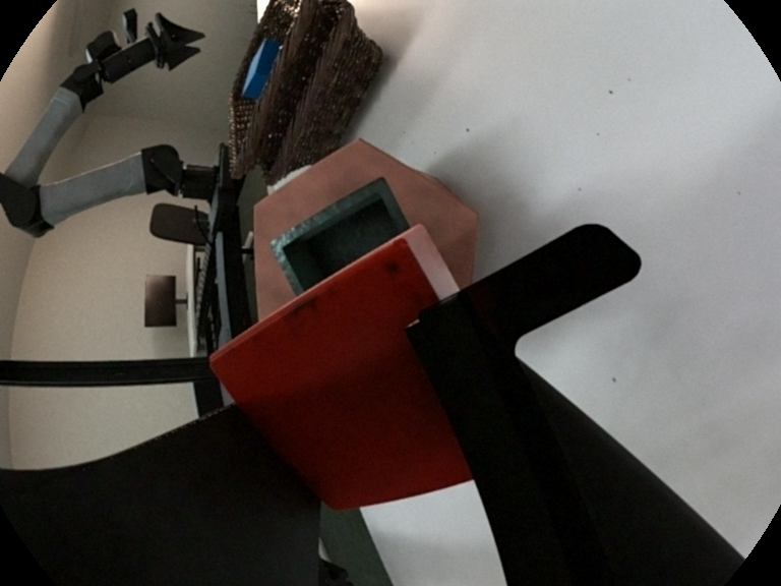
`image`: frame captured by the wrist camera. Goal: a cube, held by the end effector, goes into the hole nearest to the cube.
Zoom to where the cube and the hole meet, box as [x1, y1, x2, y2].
[230, 140, 610, 520]
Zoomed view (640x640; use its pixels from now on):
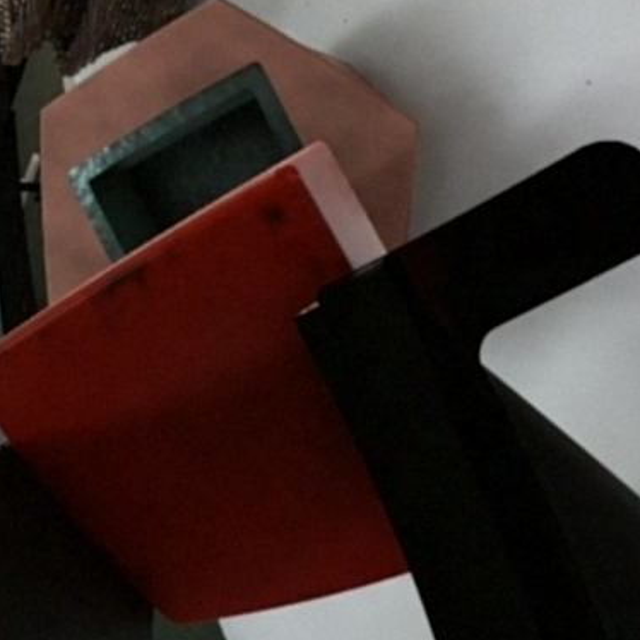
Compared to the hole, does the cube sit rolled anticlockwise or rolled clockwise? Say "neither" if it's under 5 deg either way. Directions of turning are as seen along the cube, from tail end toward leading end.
neither
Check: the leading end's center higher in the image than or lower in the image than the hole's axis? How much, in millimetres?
lower, 11.7 mm
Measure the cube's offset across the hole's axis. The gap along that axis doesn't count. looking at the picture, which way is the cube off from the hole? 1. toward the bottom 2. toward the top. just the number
1
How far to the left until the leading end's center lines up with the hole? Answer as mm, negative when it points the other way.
21.4
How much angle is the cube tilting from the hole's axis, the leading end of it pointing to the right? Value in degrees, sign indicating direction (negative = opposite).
0
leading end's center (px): (276, 314)
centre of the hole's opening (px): (208, 224)
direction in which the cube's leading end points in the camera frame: [0.16, -0.26, 0.95]
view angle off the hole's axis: 19 deg
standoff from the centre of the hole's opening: 29.0 mm
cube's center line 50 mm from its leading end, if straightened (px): (213, 476)
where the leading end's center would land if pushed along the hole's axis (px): (292, 272)
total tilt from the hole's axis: 0 deg
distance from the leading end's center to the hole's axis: 24.4 mm
